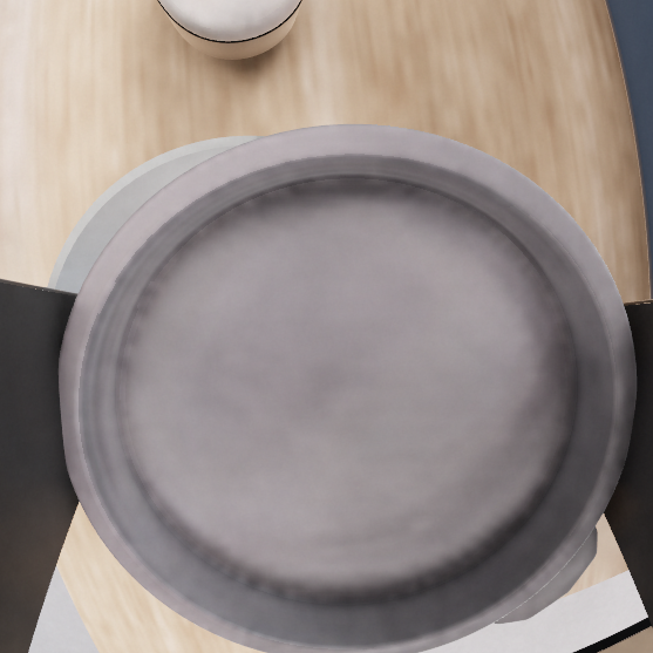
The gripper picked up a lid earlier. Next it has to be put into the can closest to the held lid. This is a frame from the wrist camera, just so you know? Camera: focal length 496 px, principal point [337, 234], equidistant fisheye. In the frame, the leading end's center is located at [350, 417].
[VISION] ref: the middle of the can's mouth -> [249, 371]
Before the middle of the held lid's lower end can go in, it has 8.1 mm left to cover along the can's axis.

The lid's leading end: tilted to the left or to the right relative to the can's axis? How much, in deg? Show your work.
Leading end at [350, 417]
10 mm back along its center line: [355, 452]
If it were straight, that would be at [360, 452]
The difference has a component of 5.2 px to the left
At about 9.64 px/mm, that's 5.2 / 9.64 = 0.5 mm
Its back end leans asin(0.5 / 10) = 3° that way, so its leading end points to the right
=> Right, 3 degrees
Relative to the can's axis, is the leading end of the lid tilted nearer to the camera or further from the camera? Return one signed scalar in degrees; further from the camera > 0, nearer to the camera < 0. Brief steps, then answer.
Leading end at [350, 417]
10 mm back along its center line: [355, 452]
If it were straight, that would be at [360, 452]
The difference has a component of 0.1 px further from the camera
At about 8.48 px/mm, that's 0.1 / 8.48 = 0.0 mm
Its back end leans asin(0.0 / 10) = 0° that way
=> 0
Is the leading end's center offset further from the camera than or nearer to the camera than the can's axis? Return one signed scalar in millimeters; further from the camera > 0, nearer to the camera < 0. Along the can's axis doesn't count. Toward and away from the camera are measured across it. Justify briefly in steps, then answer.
Leading end at [350, 417], can at [249, 371]
Gap along the axis ≈ 8.1 mm
Pushed straight in, it lands at [344, 396]
Its miss has a component of 25.4 px further from the camera
Scale that way ≈ 6.89 px/mm
Offset = 25.4 / 6.89 = 3.7 mm
=> 3.7
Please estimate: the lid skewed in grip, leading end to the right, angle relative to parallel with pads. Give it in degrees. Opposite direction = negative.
2
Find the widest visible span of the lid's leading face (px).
456 px
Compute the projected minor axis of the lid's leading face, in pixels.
423 px
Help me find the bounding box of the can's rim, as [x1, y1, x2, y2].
[48, 146, 464, 550]
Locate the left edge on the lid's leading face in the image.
[118, 406]
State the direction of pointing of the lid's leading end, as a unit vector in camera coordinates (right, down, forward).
[-0.03, -0.01, 1.00]
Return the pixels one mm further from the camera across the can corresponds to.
7.0
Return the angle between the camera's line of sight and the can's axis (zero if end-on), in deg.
17 degrees
